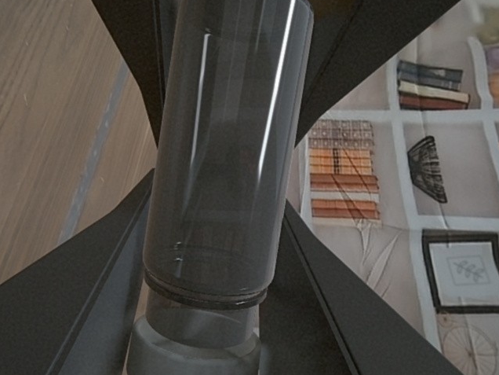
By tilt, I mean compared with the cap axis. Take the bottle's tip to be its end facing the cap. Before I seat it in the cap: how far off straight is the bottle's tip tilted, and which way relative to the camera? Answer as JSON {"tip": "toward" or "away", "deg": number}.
{"tip": "away", "deg": 8}
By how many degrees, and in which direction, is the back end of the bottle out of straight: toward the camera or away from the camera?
8°, toward the camera
